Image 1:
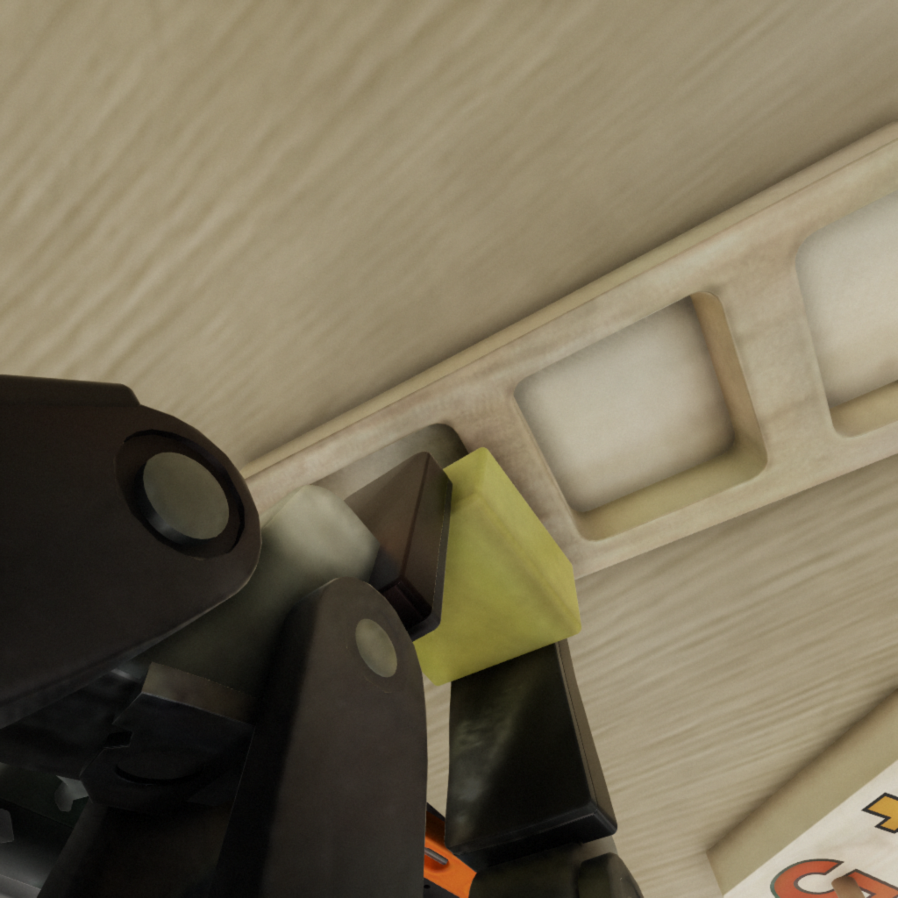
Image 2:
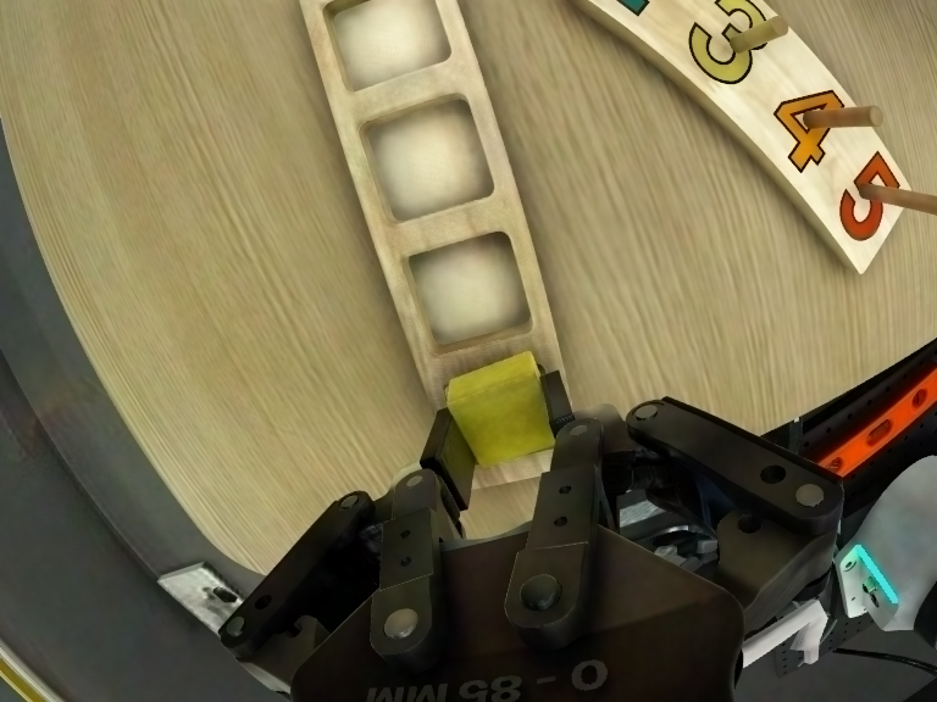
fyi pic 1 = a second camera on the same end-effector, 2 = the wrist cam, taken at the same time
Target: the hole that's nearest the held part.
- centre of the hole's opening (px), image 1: (412, 534)
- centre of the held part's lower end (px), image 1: (464, 540)
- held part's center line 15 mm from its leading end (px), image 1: (455, 594)
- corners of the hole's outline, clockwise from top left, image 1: (283, 497), (448, 416), (534, 570), (383, 629)
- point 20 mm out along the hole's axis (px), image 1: (400, 599)
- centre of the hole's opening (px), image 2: (505, 417)
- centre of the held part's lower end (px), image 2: (504, 398)
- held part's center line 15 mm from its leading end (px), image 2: (506, 421)
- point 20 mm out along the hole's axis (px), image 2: (505, 444)
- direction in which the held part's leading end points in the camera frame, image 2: [0.03, -0.44, 0.90]
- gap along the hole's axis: 6.0 mm
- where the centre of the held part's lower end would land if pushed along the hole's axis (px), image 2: (504, 391)
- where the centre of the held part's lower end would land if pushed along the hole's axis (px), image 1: (464, 523)
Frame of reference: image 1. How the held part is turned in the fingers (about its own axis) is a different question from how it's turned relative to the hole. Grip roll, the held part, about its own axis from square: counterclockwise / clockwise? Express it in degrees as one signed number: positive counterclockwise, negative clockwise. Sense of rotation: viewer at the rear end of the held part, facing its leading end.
1.2
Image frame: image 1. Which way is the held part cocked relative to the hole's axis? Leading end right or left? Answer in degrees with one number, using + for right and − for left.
5.2
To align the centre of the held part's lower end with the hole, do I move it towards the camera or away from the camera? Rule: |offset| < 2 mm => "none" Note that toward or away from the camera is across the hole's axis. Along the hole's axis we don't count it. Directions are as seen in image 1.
away
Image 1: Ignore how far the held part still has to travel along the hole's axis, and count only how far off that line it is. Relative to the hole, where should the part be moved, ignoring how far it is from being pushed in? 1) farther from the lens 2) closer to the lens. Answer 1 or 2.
1
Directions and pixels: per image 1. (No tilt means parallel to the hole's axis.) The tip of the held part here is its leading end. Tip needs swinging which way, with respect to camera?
Away from the camera.
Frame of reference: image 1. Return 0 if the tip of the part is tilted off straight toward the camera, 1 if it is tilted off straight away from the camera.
0
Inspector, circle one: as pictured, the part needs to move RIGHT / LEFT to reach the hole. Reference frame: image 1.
Left
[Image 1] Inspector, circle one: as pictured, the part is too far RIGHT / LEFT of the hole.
Right
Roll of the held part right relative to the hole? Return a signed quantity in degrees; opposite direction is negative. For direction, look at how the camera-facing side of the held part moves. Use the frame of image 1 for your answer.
-7.6
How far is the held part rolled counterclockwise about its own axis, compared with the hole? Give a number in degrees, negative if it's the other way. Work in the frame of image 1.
7.6
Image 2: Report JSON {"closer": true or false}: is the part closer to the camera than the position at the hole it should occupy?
{"closer": true}
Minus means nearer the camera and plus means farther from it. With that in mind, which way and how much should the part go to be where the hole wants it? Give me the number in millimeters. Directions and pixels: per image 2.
+11.4 mm
